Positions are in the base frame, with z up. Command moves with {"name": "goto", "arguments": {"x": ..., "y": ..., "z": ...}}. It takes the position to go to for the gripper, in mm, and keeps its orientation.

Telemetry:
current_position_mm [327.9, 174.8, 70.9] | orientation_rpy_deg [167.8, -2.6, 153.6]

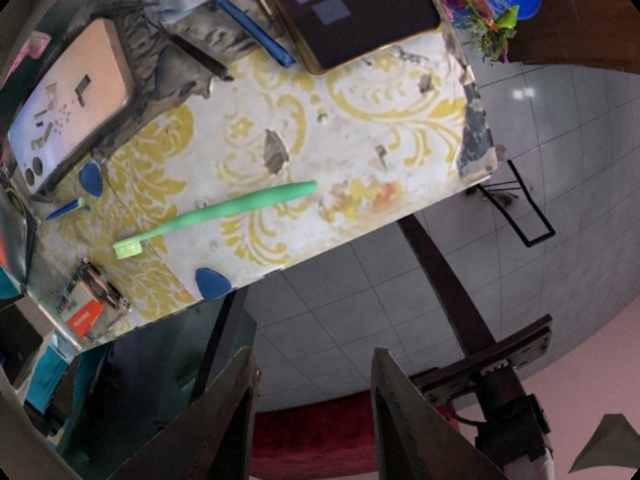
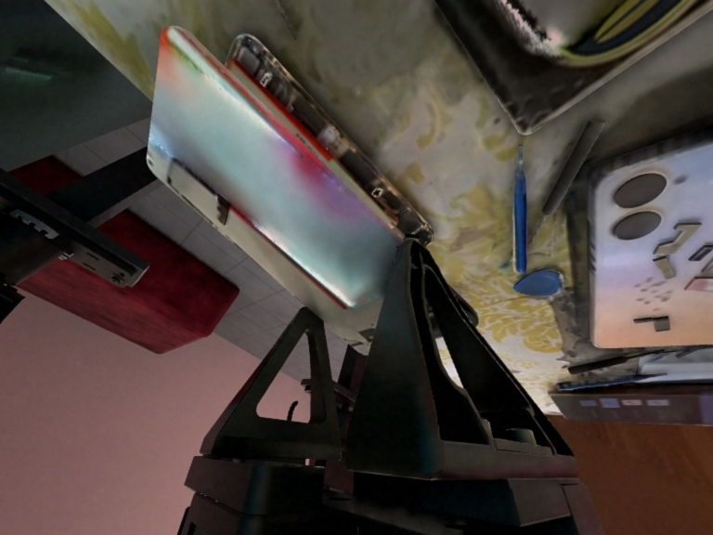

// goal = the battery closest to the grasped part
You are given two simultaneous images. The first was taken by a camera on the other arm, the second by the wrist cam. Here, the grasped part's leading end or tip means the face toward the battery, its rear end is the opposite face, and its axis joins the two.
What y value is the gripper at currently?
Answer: 174.8
